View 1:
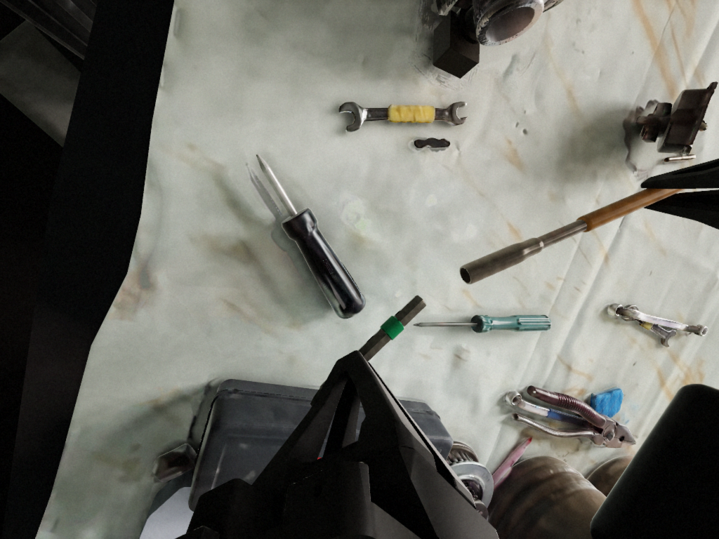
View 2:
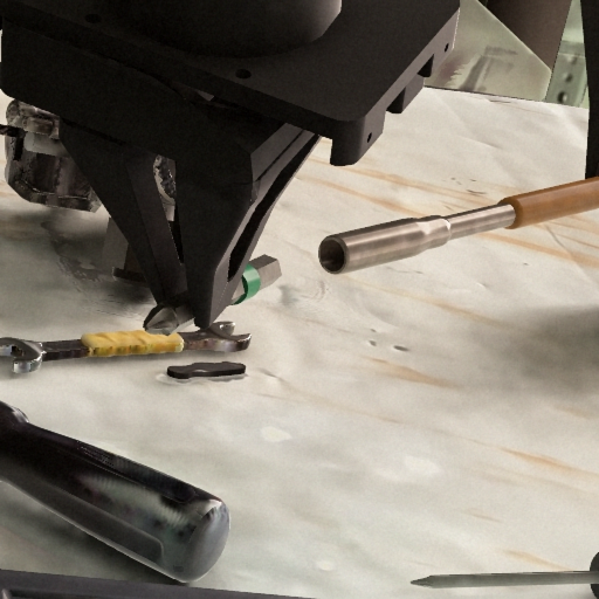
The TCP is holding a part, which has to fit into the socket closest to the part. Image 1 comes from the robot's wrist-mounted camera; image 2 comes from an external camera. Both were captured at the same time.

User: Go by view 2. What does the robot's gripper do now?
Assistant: Tilt the part's tail end 5° toward the top of the picture and 19° to the far side, pivoting on its leading end. Move the part 0.6 mm toward the bottom of the picture and 3.0 mm to the far side. Then guide it straight in.
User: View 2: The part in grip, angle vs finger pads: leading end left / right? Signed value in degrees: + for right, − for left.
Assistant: 0
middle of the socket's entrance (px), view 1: [465, 275]
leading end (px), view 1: [421, 299]
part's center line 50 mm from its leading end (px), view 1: [357, 360]
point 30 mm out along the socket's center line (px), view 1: [421, 294]
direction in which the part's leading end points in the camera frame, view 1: [0.74, -0.66, 0.15]
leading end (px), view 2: [268, 268]
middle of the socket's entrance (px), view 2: [332, 255]
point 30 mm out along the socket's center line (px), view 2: [265, 271]
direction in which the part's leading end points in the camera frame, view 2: [0.37, -0.19, 0.91]
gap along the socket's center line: 31.5 mm
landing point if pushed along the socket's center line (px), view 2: [339, 252]
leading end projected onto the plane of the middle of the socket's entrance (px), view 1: [468, 279]
